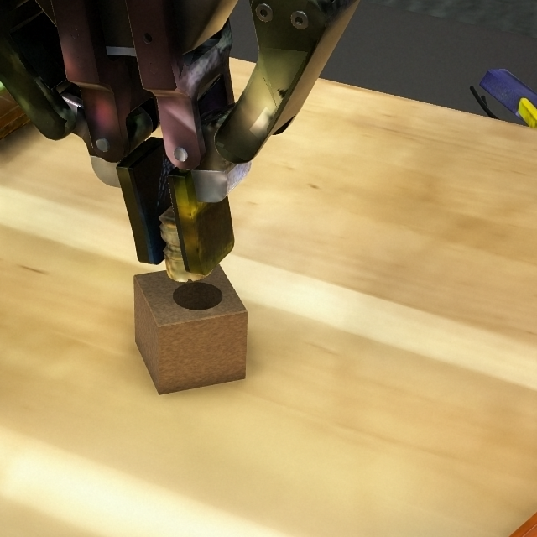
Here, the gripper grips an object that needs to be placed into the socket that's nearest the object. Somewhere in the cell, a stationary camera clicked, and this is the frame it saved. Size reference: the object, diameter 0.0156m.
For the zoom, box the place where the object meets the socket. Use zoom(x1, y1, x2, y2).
zoom(140, 230, 270, 360)
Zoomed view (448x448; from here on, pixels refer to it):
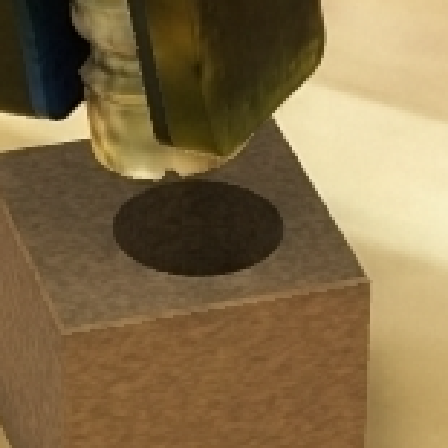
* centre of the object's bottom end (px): (175, 145)
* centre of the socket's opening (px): (198, 227)
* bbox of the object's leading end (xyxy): [95, 104, 254, 188]
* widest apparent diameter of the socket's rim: 172 px
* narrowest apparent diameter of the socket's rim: 96 px
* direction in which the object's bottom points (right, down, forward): [0.12, 0.86, 0.50]

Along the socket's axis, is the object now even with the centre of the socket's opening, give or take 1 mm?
no
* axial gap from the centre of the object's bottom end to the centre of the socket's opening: 12.4 mm
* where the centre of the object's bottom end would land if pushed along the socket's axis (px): (174, 253)

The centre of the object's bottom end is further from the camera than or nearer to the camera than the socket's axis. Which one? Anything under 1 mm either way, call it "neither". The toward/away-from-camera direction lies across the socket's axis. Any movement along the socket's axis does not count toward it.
nearer

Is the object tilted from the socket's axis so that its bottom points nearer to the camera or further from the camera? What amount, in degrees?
nearer, 3 degrees

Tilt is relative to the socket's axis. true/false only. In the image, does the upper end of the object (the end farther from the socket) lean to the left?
true

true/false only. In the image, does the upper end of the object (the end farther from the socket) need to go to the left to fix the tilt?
false
